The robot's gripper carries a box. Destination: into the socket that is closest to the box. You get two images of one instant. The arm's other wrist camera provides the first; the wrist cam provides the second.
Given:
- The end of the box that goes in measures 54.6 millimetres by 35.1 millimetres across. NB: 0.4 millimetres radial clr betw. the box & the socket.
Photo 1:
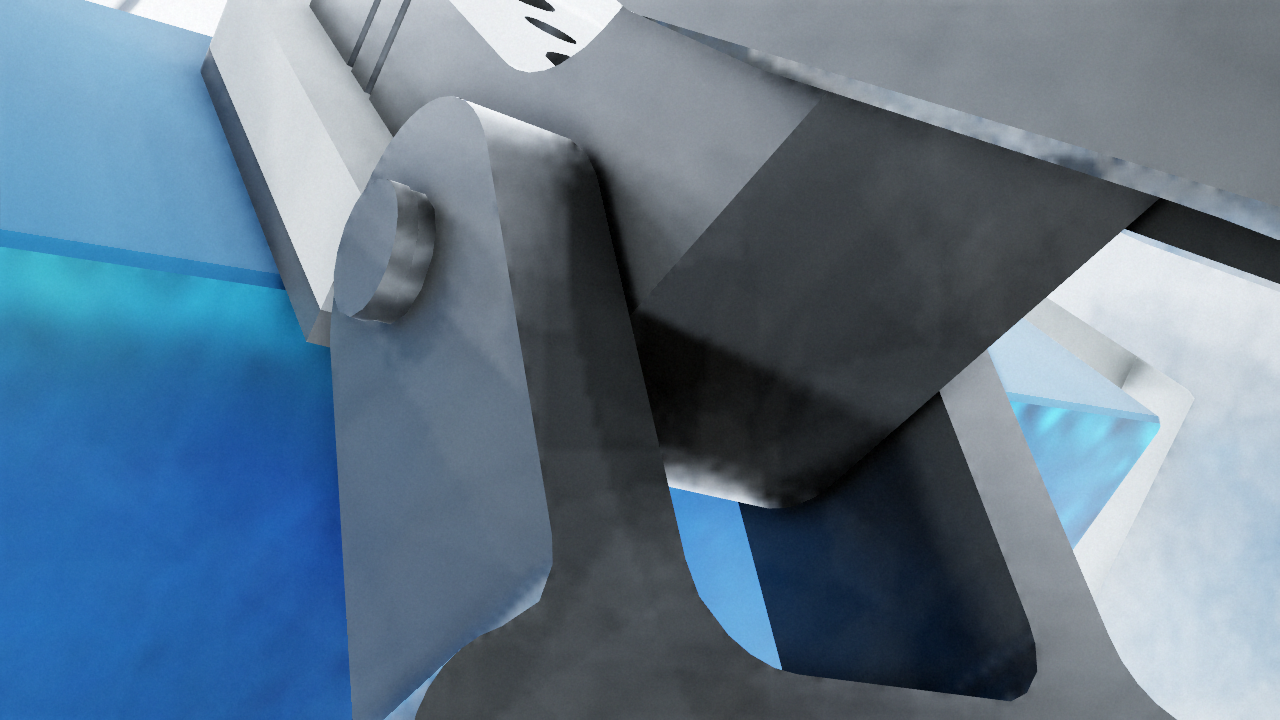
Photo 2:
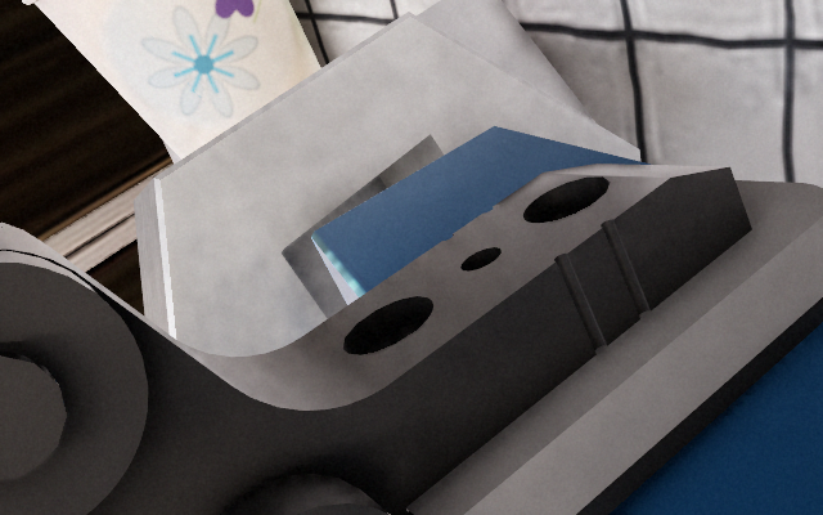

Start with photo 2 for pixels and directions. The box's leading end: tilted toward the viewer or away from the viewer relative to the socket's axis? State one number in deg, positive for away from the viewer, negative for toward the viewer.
5

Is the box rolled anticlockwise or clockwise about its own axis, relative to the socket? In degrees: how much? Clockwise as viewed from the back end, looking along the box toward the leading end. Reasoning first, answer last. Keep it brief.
Across its leading end, its midline runs from (378, 362) to (551, 264)
Matched to the socket, that would run from (382, 369) to (547, 257)
So it's rolled about 5° clockwise
Answer: Clockwise, 5°

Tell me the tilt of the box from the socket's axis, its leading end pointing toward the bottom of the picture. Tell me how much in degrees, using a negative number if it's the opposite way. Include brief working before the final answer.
Leading end at (466, 312)
50 mm back along its center line: (598, 433)
If it were straight, that would be at (644, 323)
The difference has a component of 113.2 px toward the bottom of the picture
At about 8.37 px/mm, that's 113.2 / 8.37 = 13.5 mm
Its back end leans asin(13.5 / 50) = 16° that way, so its leading end points toward the top of the picture
Answer: -16

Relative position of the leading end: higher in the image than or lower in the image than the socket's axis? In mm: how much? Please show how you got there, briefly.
Leading end at (466, 312), socket at (439, 312)
Gap along the axis ≈ 11.0 mm
Pushed straight in, it lands at (440, 311)
Its miss has a component of 1.0 px toward the top of the picture
Scale that way ≈ 5.44 px/mm
Offset = 1.0 / 5.44 = 0.2 mm
Answer: Higher, 0.2 mm
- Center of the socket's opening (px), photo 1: (976, 531)
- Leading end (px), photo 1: (900, 529)
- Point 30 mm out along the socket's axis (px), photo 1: (759, 529)
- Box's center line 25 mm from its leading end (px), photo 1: (758, 529)
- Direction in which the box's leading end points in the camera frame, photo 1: [0.69, 0.09, 0.72]
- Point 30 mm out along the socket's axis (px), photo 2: (518, 317)
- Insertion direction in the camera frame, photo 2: [-0.37, 0.03, 0.93]
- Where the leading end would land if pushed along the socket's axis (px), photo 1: (974, 530)

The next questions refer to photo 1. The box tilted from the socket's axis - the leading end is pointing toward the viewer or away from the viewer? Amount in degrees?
Away, 17°

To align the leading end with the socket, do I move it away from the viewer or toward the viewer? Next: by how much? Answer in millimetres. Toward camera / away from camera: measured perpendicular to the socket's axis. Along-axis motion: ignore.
Toward, 0.2 mm
